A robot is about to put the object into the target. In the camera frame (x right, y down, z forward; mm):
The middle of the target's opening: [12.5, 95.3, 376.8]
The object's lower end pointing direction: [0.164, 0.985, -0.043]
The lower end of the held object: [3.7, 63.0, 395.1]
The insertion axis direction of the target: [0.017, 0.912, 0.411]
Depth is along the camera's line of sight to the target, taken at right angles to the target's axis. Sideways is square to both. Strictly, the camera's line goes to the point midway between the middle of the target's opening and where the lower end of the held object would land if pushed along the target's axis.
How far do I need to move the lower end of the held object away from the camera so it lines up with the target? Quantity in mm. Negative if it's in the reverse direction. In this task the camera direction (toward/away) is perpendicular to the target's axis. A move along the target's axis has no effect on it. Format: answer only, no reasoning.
-29.9

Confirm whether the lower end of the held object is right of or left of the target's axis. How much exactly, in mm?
8.8 mm left

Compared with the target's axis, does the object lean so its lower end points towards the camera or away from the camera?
Towards

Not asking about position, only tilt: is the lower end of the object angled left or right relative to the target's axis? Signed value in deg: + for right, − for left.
9
